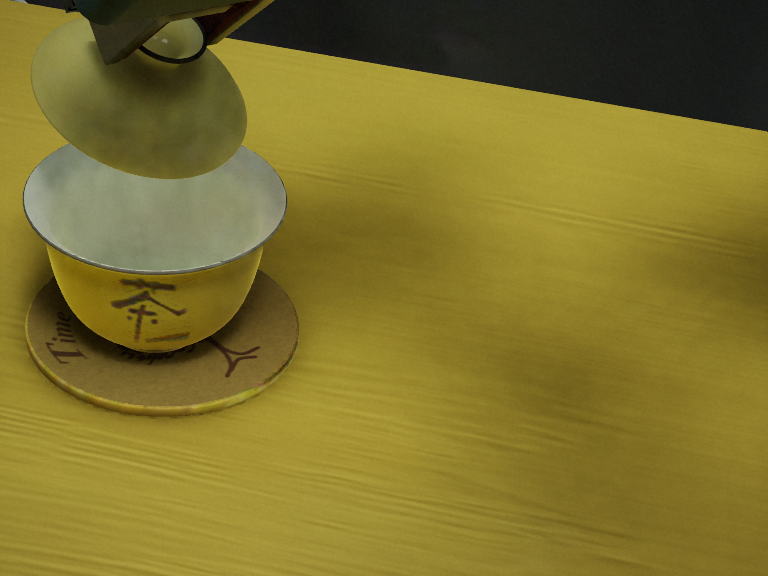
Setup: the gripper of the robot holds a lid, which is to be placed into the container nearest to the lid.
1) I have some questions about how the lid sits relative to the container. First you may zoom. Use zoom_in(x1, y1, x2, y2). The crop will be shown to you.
zoom_in(0, 0, 450, 450)
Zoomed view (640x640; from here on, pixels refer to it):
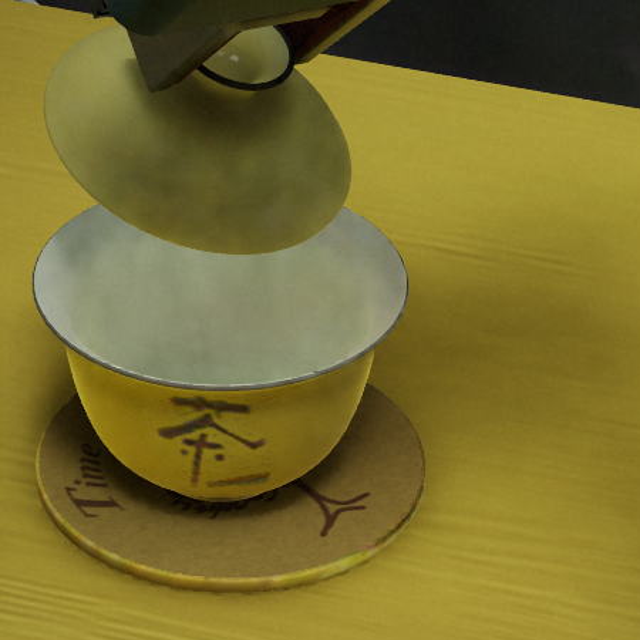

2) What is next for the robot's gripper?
Tilt the lid's back end 16° to the left and 12° further from the camera, pivoting on its lower end. Move the lid 5.6 mm to the right and 3.1 mm nearer to the camera. Then push it straight in.
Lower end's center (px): [198, 138]
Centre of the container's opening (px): [221, 279]
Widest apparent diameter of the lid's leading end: 321 px
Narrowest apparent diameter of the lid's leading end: 211 px
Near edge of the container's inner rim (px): [221, 384]
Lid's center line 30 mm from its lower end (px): [235, 47]
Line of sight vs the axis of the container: 56°
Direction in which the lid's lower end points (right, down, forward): [-0.36, 0.63, 0.69]
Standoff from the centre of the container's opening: 37.7 mm
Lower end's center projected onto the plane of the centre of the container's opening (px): [198, 271]
